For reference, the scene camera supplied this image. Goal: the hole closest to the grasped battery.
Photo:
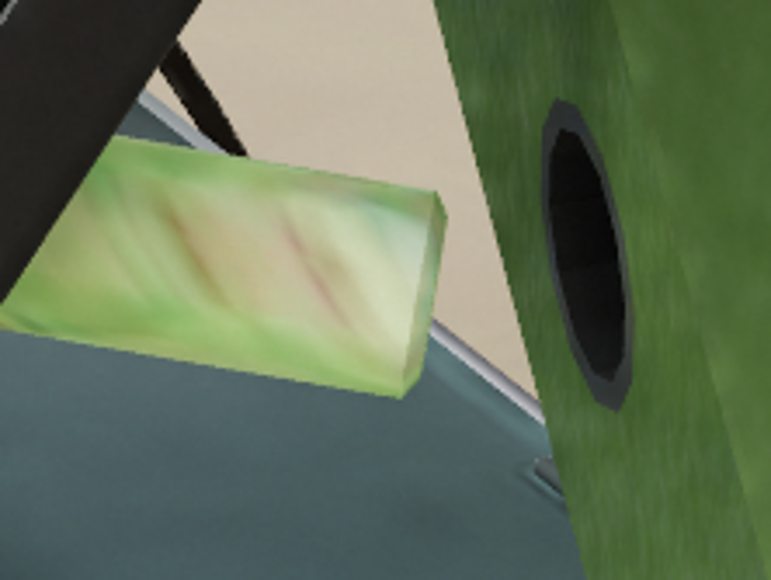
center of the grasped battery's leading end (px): (433, 297)

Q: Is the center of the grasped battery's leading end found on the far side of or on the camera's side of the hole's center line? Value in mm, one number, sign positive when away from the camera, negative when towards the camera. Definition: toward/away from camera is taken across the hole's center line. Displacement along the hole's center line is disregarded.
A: 4.5

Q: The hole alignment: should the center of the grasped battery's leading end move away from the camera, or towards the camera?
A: towards

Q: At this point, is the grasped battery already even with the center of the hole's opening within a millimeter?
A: no
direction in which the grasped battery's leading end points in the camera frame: [0.99, 0.17, 0.00]
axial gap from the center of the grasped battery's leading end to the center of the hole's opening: 9.6 mm
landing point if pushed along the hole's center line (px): (572, 272)
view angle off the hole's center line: 76 deg

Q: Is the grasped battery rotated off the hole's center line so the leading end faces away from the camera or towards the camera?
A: towards

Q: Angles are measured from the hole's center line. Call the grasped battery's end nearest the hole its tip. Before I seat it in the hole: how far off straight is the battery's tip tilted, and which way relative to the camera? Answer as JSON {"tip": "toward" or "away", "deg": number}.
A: {"tip": "toward", "deg": 14}

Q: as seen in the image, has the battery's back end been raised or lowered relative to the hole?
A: it's been raised.

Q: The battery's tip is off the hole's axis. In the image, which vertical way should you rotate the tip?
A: Up
